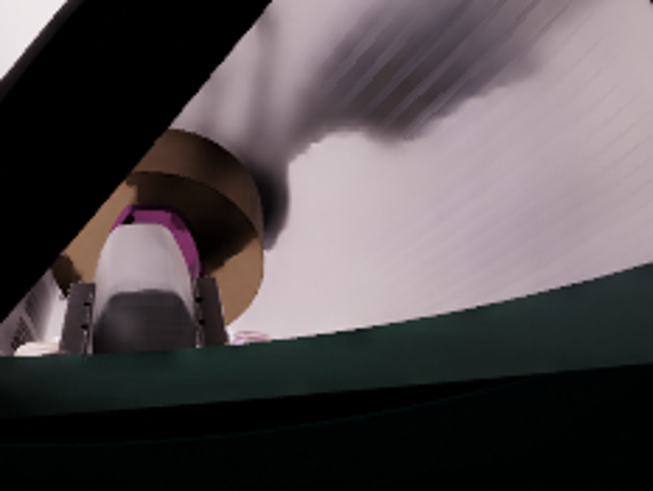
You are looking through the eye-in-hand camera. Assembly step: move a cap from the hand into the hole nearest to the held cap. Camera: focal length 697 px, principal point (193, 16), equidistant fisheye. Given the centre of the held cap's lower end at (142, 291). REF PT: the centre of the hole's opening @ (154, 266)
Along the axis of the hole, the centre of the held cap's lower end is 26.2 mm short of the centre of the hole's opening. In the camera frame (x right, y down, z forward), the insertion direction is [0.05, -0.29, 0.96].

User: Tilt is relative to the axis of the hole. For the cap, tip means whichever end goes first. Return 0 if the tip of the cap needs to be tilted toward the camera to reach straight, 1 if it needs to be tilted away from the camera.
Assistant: 0
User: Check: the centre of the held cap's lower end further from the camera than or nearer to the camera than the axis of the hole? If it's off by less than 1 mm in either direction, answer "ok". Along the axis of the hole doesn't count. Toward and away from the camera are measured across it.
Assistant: nearer
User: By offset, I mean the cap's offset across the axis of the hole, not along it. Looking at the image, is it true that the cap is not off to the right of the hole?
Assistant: Yes
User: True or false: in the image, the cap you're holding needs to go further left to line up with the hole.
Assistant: False
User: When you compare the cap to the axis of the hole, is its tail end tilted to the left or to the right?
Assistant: right
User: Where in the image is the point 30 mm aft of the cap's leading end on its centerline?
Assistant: (145, 337)
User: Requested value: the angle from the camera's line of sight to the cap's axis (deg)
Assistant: 26 degrees
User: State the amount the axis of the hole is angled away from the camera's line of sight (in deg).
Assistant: 38 degrees
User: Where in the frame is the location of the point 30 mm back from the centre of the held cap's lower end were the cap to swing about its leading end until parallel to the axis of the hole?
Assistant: (129, 356)
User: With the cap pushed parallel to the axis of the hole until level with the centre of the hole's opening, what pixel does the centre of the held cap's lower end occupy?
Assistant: (150, 244)
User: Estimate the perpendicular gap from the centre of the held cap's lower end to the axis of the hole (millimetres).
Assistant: 10 mm
